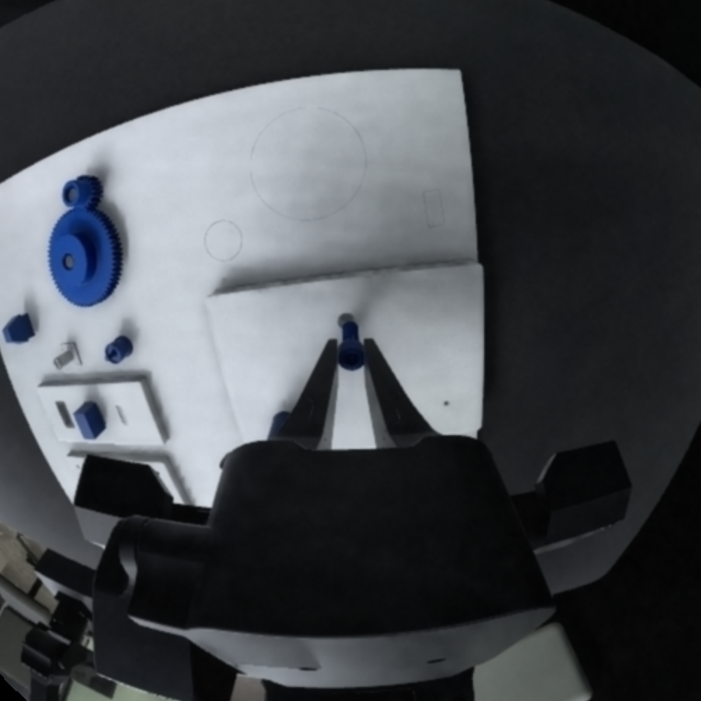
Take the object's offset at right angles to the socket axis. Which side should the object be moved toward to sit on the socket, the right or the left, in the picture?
left
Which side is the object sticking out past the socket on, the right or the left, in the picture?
right
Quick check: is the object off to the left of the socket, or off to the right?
It's off to the right.
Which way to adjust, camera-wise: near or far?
Near.
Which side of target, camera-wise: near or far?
Far.
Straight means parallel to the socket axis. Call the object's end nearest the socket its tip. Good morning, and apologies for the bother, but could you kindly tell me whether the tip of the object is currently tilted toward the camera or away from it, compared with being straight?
Toward
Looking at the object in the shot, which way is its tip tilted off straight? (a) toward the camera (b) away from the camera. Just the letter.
a
